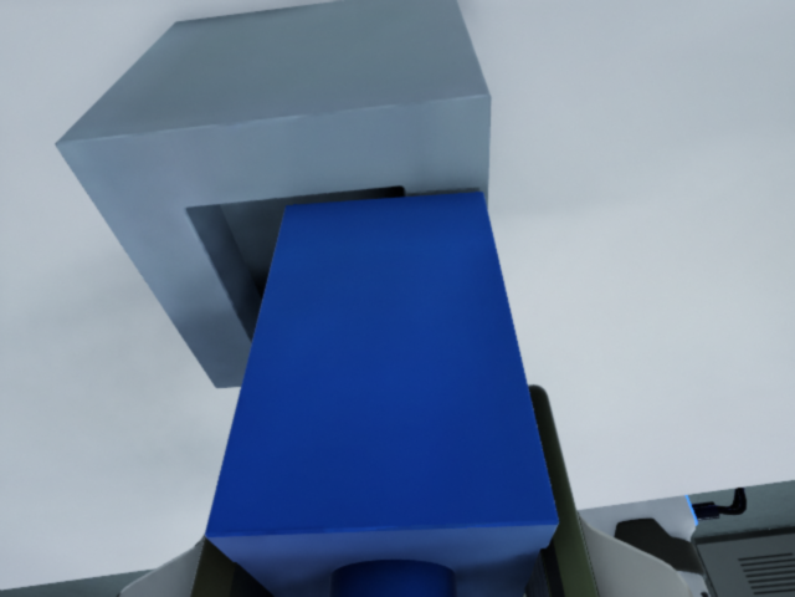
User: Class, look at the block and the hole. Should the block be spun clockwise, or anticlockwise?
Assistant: anticlockwise

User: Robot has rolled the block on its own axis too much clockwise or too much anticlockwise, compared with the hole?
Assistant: clockwise

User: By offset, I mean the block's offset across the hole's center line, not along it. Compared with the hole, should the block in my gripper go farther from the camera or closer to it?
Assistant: It should go farther from the camera.

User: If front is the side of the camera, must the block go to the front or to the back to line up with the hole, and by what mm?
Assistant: To the back, 6.9 mm.

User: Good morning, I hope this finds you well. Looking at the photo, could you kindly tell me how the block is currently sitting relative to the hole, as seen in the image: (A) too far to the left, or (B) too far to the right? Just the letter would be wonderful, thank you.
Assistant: B

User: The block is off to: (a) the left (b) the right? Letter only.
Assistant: b

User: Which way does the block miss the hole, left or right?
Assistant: right
